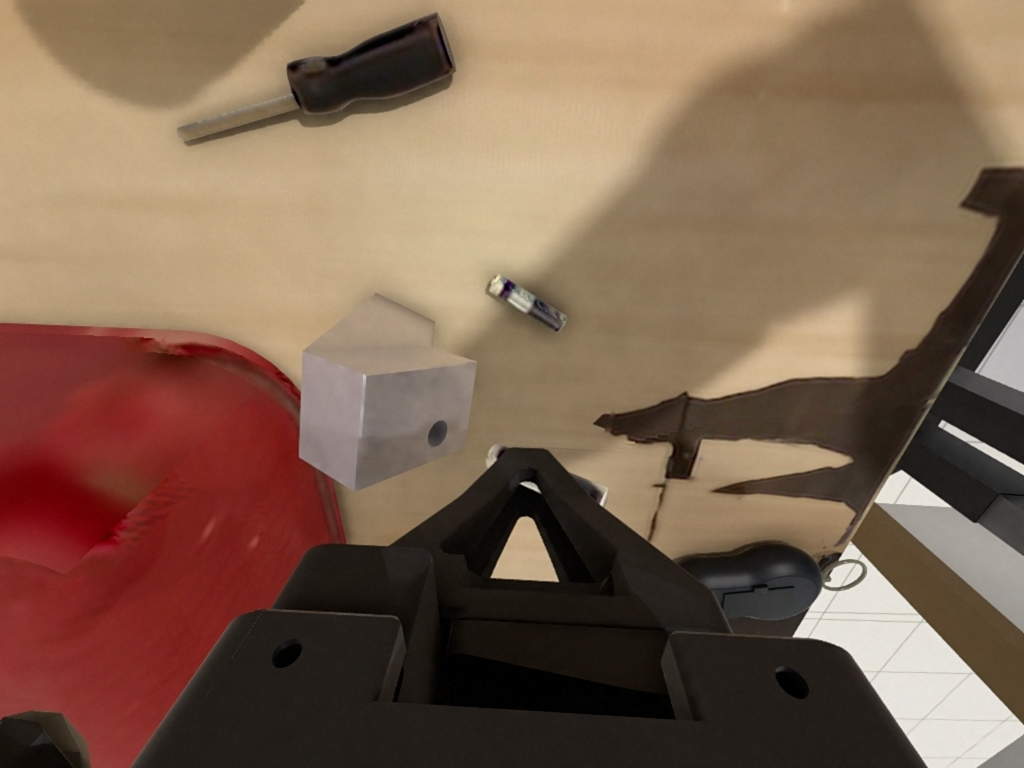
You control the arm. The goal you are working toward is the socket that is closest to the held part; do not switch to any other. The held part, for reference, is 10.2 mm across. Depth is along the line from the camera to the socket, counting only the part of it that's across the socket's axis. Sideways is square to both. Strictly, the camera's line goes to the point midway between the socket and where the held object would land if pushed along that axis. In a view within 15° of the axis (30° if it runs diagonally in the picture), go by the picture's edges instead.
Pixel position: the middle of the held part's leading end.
(491, 454)
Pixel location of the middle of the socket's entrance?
(437, 433)
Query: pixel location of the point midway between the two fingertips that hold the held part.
(527, 464)
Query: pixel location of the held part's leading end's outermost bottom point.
(485, 467)
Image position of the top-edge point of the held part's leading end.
(496, 441)
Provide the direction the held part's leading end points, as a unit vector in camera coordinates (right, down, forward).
[-0.83, -0.26, 0.49]
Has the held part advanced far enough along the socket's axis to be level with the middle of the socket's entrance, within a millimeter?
No
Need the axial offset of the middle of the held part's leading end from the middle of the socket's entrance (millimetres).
26.8 mm
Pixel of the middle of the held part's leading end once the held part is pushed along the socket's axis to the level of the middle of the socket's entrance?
(438, 431)
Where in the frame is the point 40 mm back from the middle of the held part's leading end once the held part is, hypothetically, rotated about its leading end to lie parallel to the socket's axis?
(591, 498)
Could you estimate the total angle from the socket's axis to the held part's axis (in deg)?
0°
